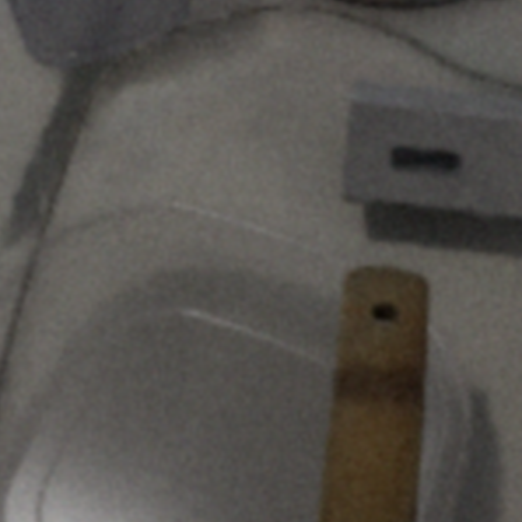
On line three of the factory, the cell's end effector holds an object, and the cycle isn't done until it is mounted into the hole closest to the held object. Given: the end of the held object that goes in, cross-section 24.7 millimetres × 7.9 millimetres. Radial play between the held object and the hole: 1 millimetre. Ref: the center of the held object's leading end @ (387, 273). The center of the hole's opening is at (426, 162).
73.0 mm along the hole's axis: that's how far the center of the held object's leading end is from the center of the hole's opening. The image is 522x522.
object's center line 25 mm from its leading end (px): (382, 338)
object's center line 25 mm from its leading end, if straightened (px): (383, 324)
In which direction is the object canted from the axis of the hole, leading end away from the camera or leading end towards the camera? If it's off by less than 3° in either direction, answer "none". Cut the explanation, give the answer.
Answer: towards
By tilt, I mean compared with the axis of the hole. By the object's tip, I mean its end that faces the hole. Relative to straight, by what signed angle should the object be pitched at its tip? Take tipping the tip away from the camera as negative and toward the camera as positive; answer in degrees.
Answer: -12°
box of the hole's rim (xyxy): [389, 146, 463, 178]
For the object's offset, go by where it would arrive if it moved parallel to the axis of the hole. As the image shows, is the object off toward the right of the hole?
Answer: No
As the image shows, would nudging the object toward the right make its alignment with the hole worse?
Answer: No
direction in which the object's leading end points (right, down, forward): [0.11, -0.64, 0.76]
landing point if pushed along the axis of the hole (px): (395, 165)
